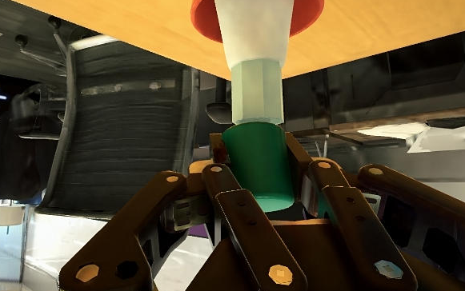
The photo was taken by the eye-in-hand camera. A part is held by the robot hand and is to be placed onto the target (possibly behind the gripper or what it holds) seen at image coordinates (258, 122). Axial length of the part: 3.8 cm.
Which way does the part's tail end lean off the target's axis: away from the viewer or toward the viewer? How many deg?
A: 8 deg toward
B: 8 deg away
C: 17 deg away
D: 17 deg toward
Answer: D

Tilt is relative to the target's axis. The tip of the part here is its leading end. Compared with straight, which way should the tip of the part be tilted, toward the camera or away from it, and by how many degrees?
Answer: Toward the camera, 17°
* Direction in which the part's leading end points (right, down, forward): [-0.01, -0.88, 0.47]
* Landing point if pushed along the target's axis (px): (251, 120)
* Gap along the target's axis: 8.1 mm
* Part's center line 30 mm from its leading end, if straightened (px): (254, 191)
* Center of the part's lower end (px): (252, 135)

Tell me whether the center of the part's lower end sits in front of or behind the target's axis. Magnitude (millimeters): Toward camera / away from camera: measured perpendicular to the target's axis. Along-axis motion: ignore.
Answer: Unclear from this view: probably between 11.0 mm in front and 2.0 mm behind. A closer look or another angle would help.

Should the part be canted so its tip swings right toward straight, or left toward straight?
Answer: Right

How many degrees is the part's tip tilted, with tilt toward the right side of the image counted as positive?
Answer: -4°
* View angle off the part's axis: 65 deg
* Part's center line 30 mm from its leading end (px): (257, 189)
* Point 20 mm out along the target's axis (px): (259, 157)
